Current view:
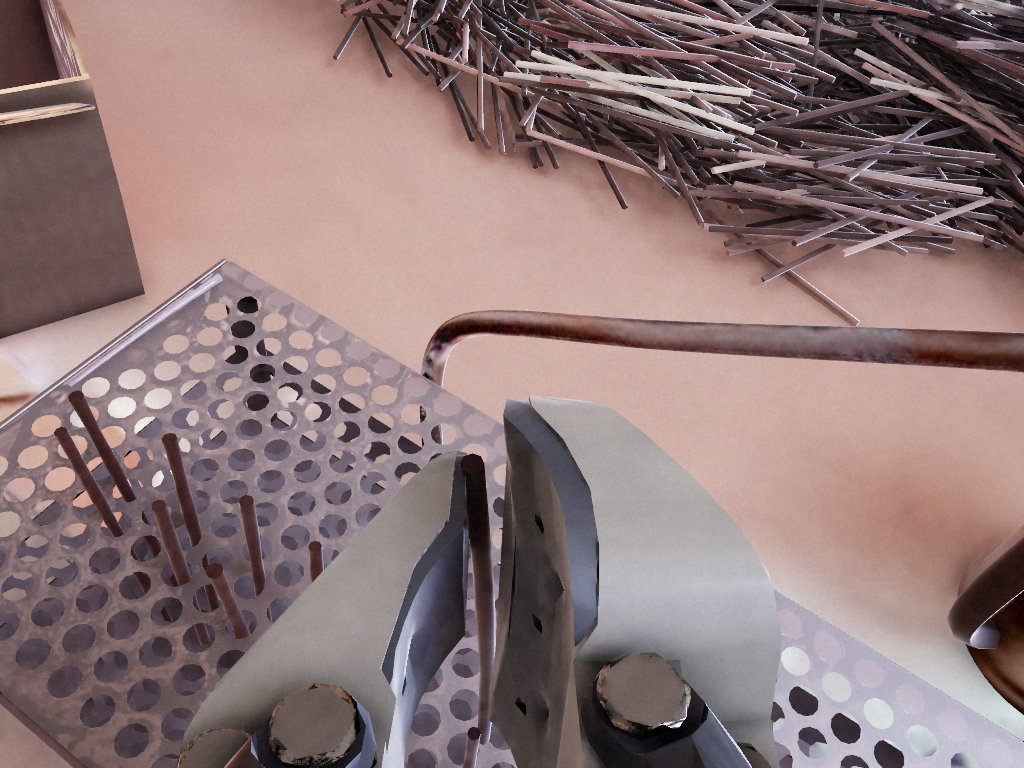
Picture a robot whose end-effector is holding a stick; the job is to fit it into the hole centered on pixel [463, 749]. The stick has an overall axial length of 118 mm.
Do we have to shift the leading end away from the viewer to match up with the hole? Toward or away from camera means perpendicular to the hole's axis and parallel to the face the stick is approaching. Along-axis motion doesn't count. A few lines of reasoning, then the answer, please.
Leading end at [483, 738], hole at [463, 749]
Gap along the axis ≈ 14.9 mm
Pushed straight in, it lands at [478, 756]
Its miss has a component of 3.7 px toward the viewer
Scale that way ≈ 4.24 px/mm
Offset = 3.7 / 4.24 = 0.9 mm
Answer: yes
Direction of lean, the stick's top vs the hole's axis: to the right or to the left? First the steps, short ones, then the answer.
Leading end at [483, 738]
50 mm back along its center line: [480, 659]
If it were straight, that would be at [503, 658]
The difference has a component of 22.9 px to the left
At about 5.33 px/mm, that's 22.9 / 5.33 = 4.3 mm
Its top leans asin(4.3 / 50) = 5° that way, so its leading end points to the right
Answer: left
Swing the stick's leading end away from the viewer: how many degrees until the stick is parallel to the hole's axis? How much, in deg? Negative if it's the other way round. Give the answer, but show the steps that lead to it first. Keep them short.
Leading end at [483, 738]
50 mm back along its center line: [480, 659]
If it were straight, that would be at [503, 658]
The difference has a component of 6.2 px toward the viewer
At about 5.19 px/mm, that's 6.2 / 5.19 = 1.2 mm
Its top leans asin(1.2 / 50) = 1° that way, so its leading end points away from the viewer
Answer: -1
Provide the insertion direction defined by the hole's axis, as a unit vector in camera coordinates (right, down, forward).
[-0.10, 0.62, 0.78]
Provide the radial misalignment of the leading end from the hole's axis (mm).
4.2 mm
